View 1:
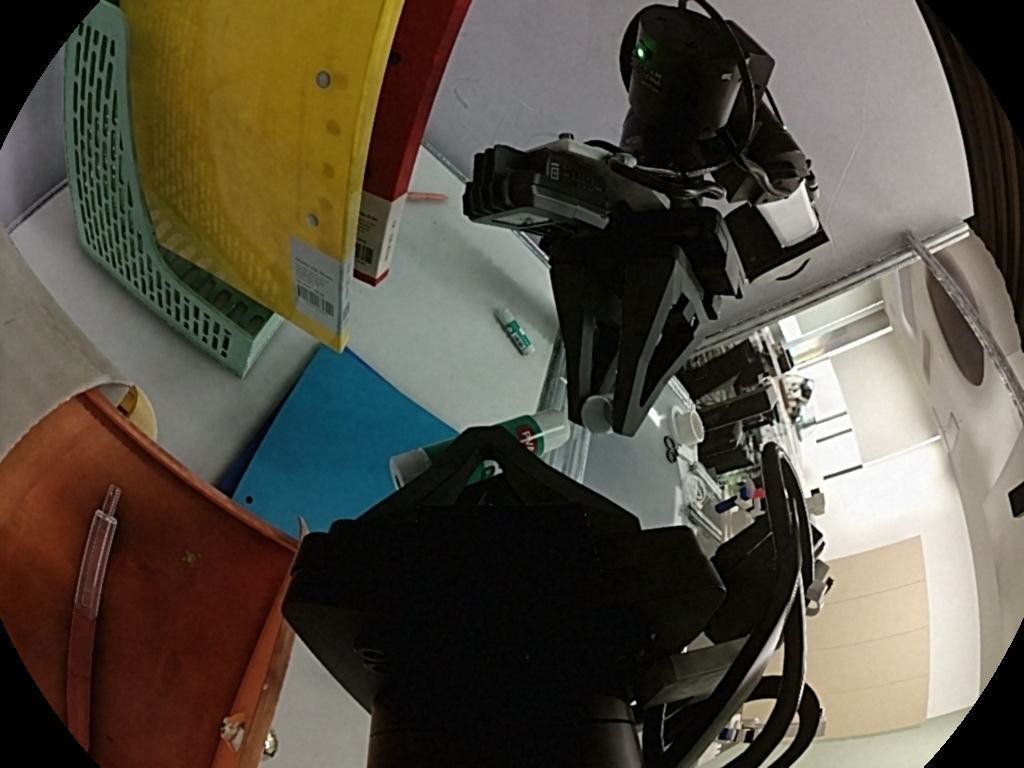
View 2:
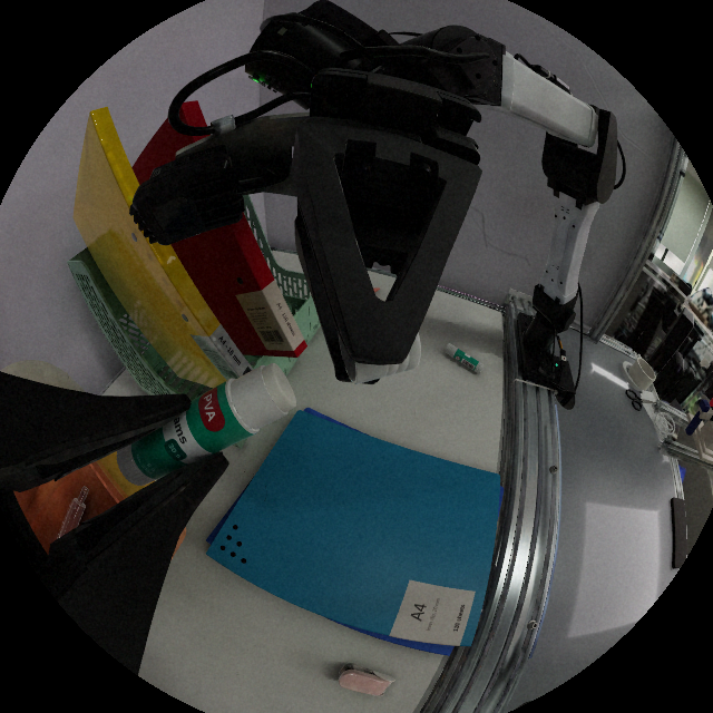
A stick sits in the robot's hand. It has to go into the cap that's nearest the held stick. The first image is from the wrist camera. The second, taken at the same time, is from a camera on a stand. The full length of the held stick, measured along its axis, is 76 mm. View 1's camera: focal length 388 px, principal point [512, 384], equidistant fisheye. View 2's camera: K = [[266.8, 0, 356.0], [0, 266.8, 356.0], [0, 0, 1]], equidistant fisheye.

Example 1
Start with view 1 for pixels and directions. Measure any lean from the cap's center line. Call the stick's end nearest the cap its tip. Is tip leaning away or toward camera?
toward
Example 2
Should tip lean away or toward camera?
away
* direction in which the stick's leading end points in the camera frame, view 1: [0.83, -0.23, 0.51]
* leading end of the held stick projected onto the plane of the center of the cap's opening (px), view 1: [585, 419]
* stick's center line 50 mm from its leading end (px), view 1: [459, 461]
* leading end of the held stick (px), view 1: [559, 425]
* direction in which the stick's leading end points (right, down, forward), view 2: [0.89, -0.45, 0.09]
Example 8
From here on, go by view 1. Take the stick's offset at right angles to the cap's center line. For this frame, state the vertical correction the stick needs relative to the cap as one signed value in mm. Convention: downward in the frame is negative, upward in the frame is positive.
+0.7 mm
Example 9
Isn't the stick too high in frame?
No
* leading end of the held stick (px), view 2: [285, 384]
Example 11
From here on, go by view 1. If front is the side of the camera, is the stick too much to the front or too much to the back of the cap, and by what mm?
Too much to the back, 7.8 mm.
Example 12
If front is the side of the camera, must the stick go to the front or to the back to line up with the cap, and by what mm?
To the front, 7.8 mm.
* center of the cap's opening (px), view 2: [346, 352]
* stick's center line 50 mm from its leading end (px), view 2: [171, 443]
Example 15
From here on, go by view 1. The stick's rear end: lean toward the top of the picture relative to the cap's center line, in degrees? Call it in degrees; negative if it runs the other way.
-7
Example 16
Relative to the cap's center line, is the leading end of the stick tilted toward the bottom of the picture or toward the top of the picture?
up
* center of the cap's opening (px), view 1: [597, 415]
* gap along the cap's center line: 20.1 mm
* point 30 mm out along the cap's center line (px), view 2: [248, 375]
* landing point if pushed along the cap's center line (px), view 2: [347, 369]
